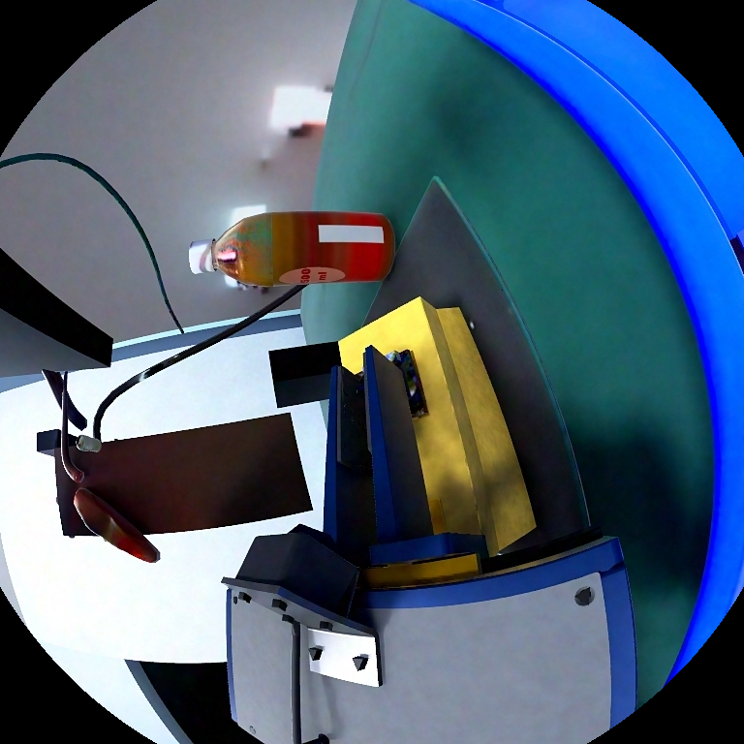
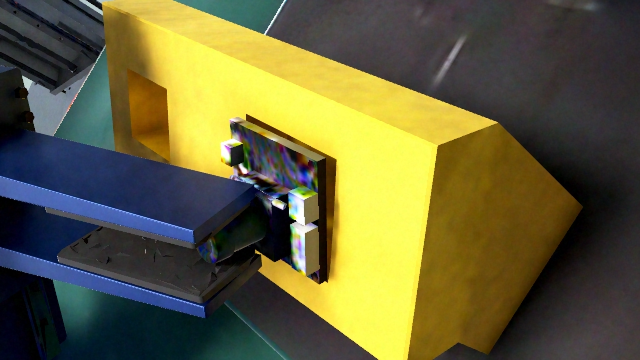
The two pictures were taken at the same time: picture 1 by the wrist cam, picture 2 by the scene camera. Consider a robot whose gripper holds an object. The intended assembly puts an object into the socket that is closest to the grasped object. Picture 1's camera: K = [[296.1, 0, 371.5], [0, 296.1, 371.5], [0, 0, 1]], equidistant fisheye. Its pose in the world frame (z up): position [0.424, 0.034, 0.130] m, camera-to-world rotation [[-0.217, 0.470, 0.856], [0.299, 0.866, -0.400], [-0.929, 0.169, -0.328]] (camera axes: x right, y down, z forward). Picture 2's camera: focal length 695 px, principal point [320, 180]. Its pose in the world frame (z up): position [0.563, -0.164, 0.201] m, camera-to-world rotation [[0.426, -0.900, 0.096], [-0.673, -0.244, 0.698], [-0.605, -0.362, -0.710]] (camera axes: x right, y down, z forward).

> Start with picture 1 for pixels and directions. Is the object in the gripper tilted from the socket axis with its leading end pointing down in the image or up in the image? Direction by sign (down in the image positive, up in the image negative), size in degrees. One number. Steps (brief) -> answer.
Leading end at [390, 392]
20 mm back along its center line: [371, 388]
If it were straight, that would be at [369, 388]
The difference has a component of 0.8 px up in the image
At about 1.93 px/mm, that's 0.8 / 1.93 = 0.4 mm
Its back end leans asin(0.4 / 20) = 1° that way, so its leading end points down in the image
Final answer: 1
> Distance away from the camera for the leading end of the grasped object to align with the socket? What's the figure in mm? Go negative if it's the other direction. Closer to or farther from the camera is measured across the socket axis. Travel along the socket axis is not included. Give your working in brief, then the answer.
Picture 1: leading end at [390, 392], socket at [392, 392]
Picture 2: leading end at [281, 196], socket at [286, 196]
Let g be the gap along the axis, d the offset away from picture 1's camera, and s the offset downward in picture 1
s ≈ 0.4 mm
In picture 1 it looks 1.3 mm out along the axis: 0.55 g + 0.84 d = 1.3
In picture 2 it looks 1.3 mm out along the axis: 0.82 g - 0.51 d + 0.26 s = 1.3
Solving: g = 1.7 mm, d = 0.4 mm
Final answer: -0.4
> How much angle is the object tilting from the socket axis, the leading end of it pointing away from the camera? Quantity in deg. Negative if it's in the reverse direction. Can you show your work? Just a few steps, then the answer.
If it were straight, the object would be seen about 34° from end-on
It's seen about 31° from end-on
Its back end leans 34 - 31 = 3° closer to the camera, so its leading end points farther from the camera
Final answer: 3
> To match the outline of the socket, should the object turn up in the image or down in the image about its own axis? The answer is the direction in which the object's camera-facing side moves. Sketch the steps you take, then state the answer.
Across its leading end, its midline runs from [382, 363] to [398, 424]
Matched to the socket, that would run from [383, 362] to [397, 424]
So it's rolled about 2° up in the image
Final answer: Down
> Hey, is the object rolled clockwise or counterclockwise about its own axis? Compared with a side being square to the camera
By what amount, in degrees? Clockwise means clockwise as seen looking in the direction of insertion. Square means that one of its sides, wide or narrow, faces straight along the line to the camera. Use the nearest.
Counterclockwise, 31°
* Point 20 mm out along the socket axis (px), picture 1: [372, 388]
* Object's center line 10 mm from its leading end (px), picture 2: [253, 208]
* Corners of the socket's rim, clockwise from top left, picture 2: [245, 113], [337, 159], [329, 283], [245, 226]
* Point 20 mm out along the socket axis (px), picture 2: [229, 218]
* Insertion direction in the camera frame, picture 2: [0.74, -0.27, 0.62]
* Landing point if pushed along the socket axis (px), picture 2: [286, 195]
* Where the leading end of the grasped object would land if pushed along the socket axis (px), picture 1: [392, 393]
